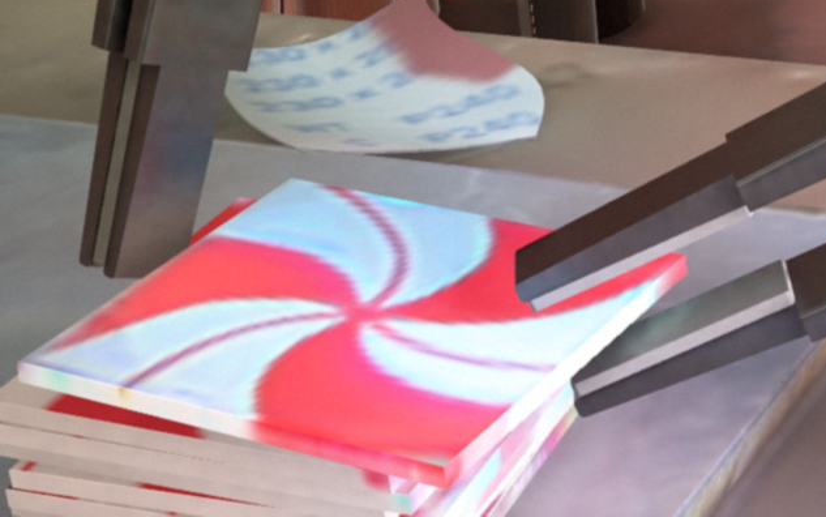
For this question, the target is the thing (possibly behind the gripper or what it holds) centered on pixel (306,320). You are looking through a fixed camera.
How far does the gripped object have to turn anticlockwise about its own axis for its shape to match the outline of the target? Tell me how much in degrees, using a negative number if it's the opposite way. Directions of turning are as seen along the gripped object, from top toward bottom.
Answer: 1
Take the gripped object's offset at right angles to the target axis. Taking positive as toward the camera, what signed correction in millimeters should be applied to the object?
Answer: -26 mm
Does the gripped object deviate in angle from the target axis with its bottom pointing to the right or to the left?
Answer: left
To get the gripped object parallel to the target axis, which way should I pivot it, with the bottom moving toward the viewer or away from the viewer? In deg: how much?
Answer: away, 1°
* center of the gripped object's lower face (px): (360,326)
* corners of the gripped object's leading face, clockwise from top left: (19,381), (292,195), (686,274), (445,489)
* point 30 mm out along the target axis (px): (285,196)
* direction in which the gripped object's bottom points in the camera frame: [0.06, 0.90, 0.43]
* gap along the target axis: 10 mm
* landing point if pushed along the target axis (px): (367,368)
